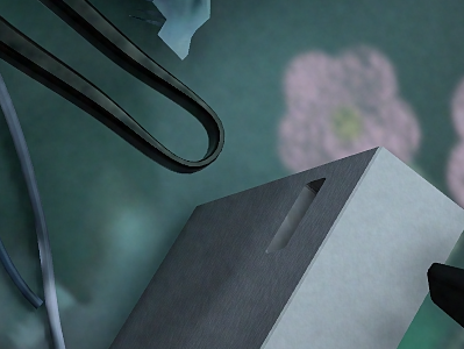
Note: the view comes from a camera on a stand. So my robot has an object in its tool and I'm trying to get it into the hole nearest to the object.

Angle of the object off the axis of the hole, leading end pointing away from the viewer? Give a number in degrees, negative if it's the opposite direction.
-6
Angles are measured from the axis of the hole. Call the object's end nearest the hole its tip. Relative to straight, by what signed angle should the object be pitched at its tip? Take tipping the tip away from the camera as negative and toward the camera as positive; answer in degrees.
-6°
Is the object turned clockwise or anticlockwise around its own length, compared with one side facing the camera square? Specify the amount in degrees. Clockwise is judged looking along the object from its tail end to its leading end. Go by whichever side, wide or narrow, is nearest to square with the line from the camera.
Anticlockwise, 19 degrees
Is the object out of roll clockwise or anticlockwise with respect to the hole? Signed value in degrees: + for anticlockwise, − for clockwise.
-2
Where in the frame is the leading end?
(214, 158)
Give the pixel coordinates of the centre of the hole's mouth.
(295, 215)
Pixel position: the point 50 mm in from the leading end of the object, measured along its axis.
(44, 27)
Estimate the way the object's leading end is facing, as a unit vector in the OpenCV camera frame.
[0.78, 0.60, 0.20]
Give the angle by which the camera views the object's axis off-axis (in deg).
82 degrees
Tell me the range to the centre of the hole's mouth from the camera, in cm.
56.0 cm
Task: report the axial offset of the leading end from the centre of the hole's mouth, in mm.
24.3 mm
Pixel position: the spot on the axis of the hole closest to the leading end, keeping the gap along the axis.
(216, 155)
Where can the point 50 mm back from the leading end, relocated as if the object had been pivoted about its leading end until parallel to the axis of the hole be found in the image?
(45, 30)
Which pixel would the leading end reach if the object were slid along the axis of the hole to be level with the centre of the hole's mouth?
(293, 218)
